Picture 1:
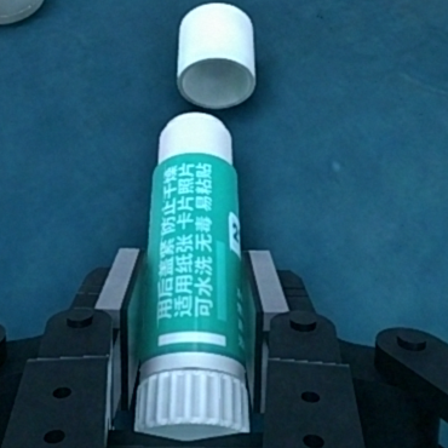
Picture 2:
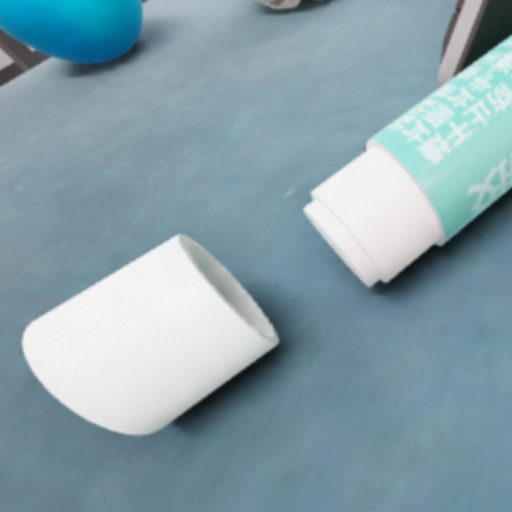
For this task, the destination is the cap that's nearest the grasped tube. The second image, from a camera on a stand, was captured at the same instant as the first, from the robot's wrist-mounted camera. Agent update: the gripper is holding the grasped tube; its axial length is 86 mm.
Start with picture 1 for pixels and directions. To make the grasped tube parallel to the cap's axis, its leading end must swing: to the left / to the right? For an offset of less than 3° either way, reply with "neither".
neither

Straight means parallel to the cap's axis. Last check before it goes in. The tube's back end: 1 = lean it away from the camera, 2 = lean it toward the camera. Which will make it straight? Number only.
1

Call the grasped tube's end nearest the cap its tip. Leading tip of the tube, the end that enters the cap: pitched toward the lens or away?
Away

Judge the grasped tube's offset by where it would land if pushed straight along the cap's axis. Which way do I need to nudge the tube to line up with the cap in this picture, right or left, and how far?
Right, 6.2 mm

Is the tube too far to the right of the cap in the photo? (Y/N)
N
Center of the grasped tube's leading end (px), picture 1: [195, 133]
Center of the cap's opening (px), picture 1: [216, 84]
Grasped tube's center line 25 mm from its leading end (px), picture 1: [194, 201]
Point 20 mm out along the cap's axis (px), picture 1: [216, 134]
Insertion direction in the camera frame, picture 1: [0.02, -0.81, 0.59]
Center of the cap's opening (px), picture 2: [233, 291]
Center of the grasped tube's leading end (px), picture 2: [337, 250]
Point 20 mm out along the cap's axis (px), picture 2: [324, 231]
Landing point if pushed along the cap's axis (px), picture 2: [246, 312]
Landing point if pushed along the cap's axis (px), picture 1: [196, 84]
